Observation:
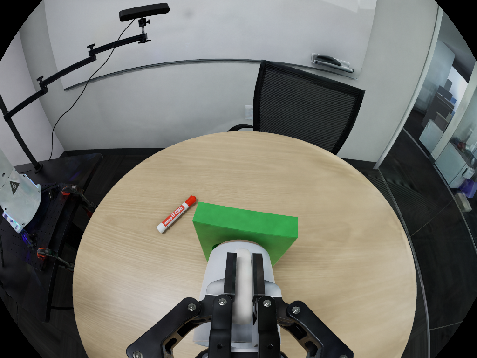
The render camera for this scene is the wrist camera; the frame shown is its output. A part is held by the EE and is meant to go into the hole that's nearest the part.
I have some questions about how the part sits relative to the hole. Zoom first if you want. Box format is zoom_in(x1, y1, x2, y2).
zoom_in(160, 148, 370, 358)
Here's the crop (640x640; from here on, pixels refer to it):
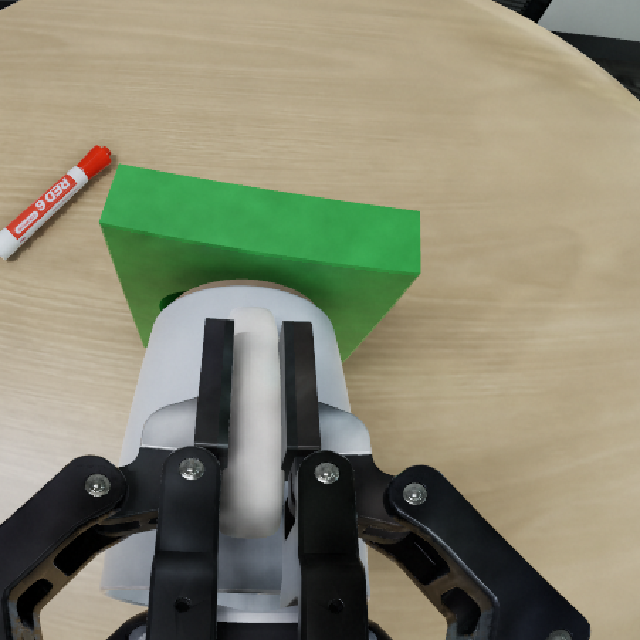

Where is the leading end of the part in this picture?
[243, 327]

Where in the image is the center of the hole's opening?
[240, 322]

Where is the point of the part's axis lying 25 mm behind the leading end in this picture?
[242, 374]

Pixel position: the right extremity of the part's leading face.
[321, 330]

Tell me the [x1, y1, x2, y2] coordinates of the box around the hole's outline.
[159, 290, 322, 347]

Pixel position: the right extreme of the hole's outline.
[321, 333]

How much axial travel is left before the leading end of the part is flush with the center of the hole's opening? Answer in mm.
12.2 mm

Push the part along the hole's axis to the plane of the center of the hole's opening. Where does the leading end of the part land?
[247, 302]

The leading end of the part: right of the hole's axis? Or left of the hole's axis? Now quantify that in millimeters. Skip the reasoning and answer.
2.1 mm right

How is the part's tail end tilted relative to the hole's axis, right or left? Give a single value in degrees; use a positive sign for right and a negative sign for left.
6

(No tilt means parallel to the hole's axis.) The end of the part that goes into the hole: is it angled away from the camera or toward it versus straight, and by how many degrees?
Away from the camera, 17°

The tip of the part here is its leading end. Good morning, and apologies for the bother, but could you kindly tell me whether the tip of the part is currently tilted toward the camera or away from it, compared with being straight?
Away

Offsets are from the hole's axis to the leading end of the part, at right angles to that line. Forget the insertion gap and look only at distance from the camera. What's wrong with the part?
Too close to the camera.

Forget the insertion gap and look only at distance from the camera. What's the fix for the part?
Move it away from the camera.
